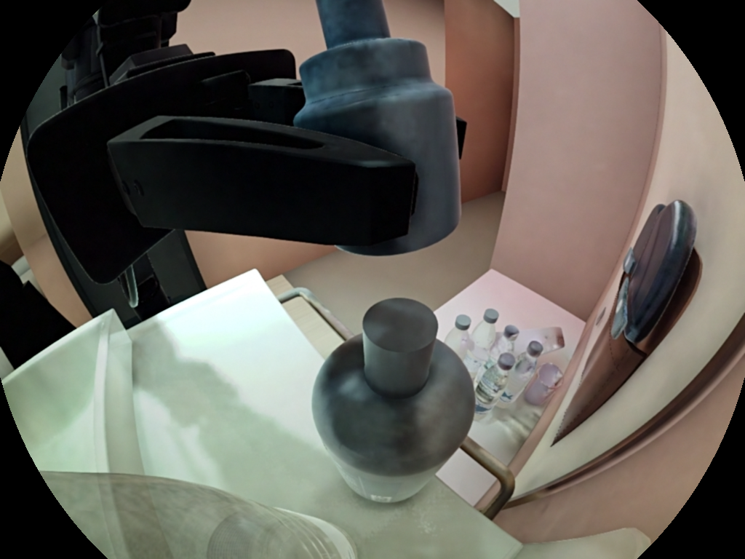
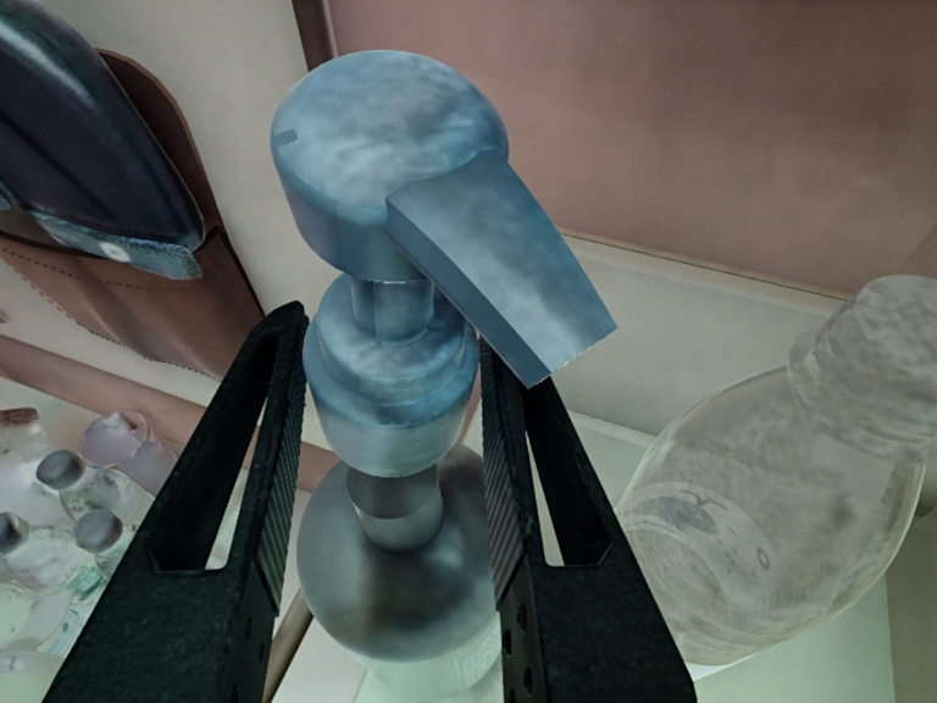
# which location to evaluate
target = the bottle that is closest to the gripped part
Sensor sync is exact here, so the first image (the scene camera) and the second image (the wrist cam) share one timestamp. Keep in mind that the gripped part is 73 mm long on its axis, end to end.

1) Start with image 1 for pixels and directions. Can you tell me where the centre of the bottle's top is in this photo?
[400, 322]
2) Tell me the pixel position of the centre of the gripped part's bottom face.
[393, 219]
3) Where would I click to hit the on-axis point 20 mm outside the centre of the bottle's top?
[404, 268]
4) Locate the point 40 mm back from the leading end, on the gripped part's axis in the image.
[356, 31]
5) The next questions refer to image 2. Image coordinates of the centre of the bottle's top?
[392, 474]
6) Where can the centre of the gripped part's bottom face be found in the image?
[393, 408]
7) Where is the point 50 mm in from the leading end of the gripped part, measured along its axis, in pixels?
[393, 251]
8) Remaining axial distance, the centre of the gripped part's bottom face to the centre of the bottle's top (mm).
35 mm
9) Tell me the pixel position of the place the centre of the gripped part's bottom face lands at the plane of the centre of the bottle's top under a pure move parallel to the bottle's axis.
[409, 479]
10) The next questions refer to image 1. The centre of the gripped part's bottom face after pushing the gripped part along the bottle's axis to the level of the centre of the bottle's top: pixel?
[389, 330]
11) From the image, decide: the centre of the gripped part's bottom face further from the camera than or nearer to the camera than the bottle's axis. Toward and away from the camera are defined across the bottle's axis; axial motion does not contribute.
nearer
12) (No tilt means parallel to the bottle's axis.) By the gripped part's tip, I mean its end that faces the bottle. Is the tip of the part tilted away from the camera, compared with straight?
Yes
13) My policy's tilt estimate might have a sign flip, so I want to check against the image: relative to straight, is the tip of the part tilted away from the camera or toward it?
The tip is tilted away from the camera.
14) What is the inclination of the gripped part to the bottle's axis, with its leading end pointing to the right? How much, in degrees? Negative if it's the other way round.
+9
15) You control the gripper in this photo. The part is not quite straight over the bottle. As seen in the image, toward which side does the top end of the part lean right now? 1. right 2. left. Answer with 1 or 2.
2
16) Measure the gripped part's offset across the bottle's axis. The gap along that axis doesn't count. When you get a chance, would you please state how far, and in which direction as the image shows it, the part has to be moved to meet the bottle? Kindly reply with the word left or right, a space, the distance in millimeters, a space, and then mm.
right 3 mm
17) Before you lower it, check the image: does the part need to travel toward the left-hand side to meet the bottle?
No
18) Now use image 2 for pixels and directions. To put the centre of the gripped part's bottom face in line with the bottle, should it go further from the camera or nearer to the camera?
further
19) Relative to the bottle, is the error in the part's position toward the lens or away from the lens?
Toward the lens
